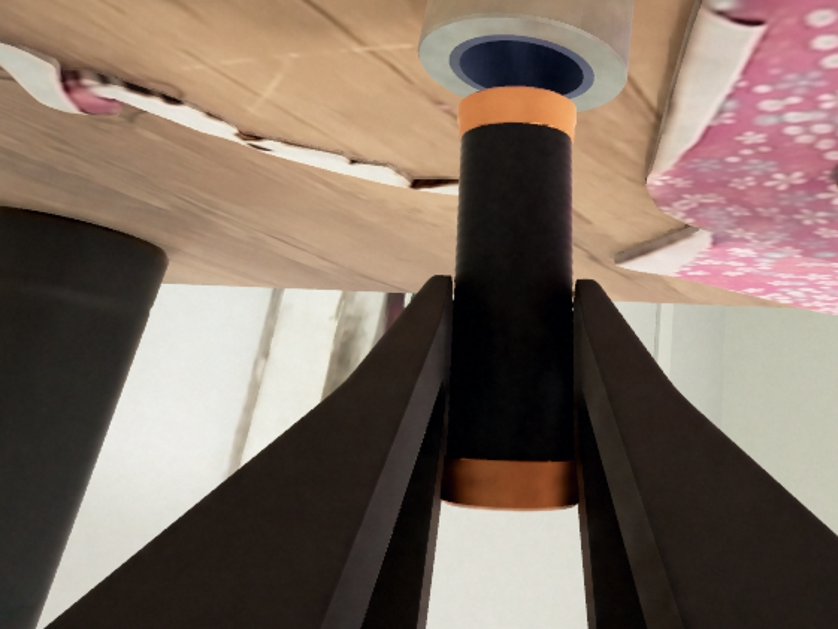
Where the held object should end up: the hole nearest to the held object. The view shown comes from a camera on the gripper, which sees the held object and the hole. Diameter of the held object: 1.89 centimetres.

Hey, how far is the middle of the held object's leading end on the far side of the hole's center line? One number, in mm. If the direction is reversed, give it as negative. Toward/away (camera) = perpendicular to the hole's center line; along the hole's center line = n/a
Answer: -0.3

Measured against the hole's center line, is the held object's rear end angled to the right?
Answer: Yes

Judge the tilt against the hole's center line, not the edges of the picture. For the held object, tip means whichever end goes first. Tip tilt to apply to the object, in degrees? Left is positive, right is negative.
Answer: -7°

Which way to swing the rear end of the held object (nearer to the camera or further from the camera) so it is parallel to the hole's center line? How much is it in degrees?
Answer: Nearer, 3°

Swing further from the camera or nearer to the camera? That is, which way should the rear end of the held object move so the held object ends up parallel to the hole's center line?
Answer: Nearer
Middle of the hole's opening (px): (521, 71)
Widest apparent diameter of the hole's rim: 125 px
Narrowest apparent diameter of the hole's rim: 56 px
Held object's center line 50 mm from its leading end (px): (510, 446)
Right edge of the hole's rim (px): (583, 80)
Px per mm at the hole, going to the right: 6.1
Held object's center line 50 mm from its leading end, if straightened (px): (466, 442)
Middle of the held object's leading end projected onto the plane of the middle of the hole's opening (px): (522, 70)
